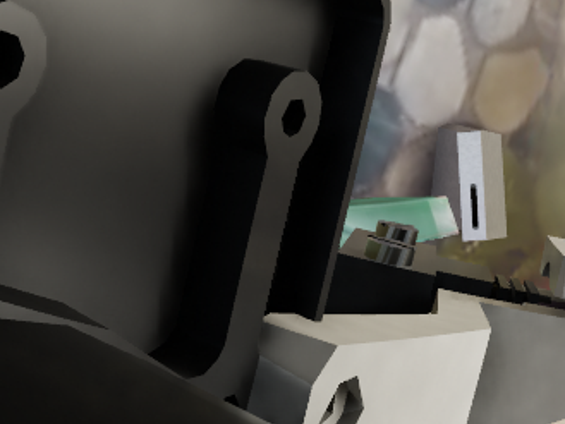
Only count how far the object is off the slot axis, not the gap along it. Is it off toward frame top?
No
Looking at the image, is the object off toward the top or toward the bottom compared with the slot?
It's off toward the bottom of the image.
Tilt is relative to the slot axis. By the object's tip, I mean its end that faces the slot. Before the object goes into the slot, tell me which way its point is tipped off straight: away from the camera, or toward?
Toward
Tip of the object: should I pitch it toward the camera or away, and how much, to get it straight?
Away, 4°
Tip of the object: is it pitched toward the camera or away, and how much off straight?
Toward, 4°
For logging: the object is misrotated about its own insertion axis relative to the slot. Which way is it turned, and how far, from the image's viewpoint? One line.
counterclockwise 16 degrees
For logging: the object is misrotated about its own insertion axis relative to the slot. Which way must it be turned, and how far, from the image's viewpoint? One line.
clockwise 16 degrees
